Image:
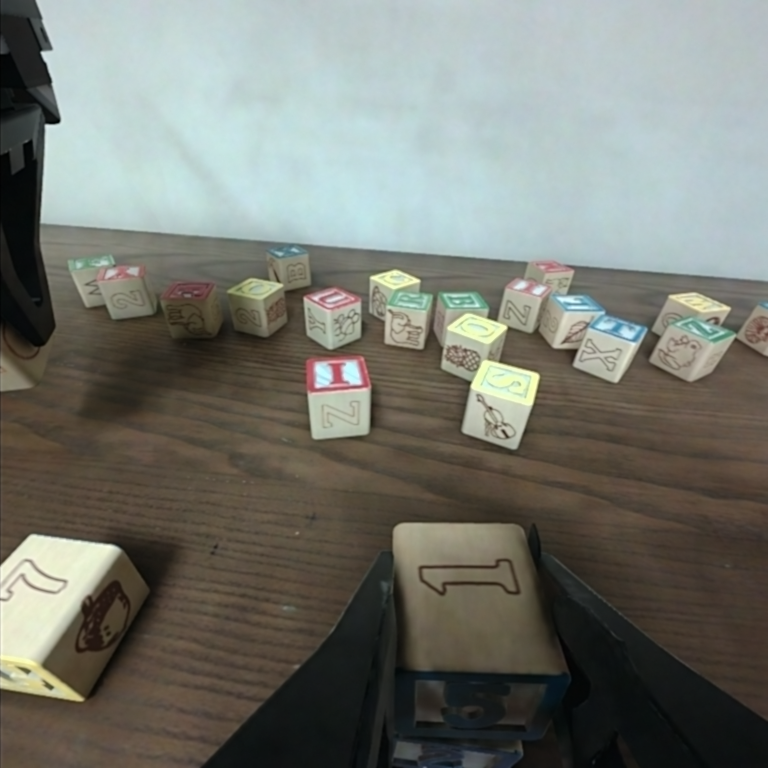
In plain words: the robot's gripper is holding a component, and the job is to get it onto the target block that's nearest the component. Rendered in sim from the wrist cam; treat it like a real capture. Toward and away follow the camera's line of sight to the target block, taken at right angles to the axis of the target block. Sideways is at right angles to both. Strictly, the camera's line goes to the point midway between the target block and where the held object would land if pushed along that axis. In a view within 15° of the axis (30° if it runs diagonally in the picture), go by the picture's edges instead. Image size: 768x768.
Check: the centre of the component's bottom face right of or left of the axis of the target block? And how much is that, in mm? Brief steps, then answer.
Bottom at (458, 656), target block at (452, 662)
Gap along the axis ≈ 3.7 mm
Pushed straight on, it lands at (455, 662)
Its miss has a component of 2.6 px right
Scale that way ≈ 4.57 px/mm
Offset = 2.6 / 4.57 = 0.6 mm
Final answer: Right, 0.6 mm
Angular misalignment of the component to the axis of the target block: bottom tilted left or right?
Right
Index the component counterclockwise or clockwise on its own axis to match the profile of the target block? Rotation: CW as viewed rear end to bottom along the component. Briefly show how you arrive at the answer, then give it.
Across its bottom, its midline runs from (396, 655) to (520, 658)
Matched to the target block, that would run from (396, 651) to (521, 662)
So it's rolled about 3° counterclockwise
Final answer: Clockwise
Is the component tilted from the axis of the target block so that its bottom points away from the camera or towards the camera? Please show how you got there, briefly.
Bottom at (458, 656)
20 mm back along its center line: (464, 611)
If it were straight, that would be at (473, 620)
The difference has a component of 2.9 px away from the camera
At about 4.66 px/mm, that's 2.9 / 4.66 = 0.6 mm
Its rear end leans asin(0.6 / 20) = 2° that way, so its bottom points towards the camera
Final answer: Towards
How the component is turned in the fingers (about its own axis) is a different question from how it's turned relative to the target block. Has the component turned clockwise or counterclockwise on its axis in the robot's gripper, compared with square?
Counterclockwise
